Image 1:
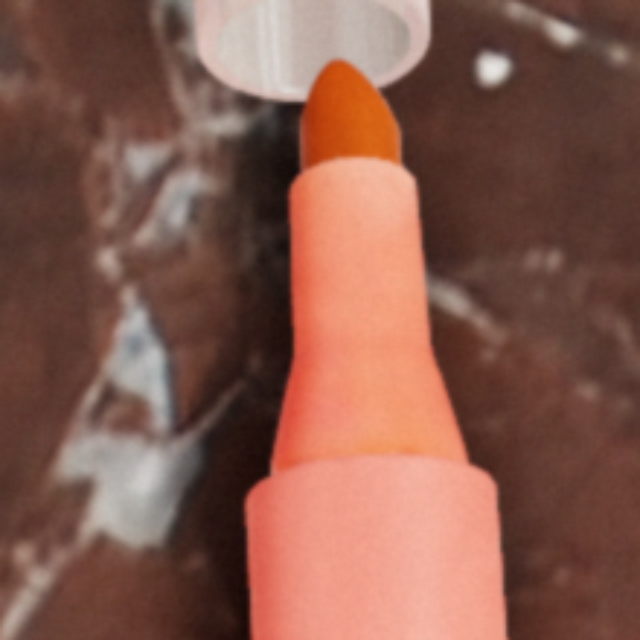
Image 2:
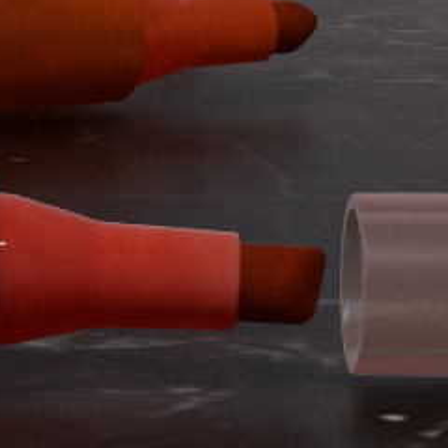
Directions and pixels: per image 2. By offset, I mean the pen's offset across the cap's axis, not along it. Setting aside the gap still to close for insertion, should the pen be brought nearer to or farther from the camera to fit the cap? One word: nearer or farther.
farther
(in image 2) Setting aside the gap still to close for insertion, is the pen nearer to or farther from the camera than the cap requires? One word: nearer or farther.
nearer
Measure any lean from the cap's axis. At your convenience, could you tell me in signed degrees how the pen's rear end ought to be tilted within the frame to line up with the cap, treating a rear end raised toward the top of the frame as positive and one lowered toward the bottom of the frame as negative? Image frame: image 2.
-3°
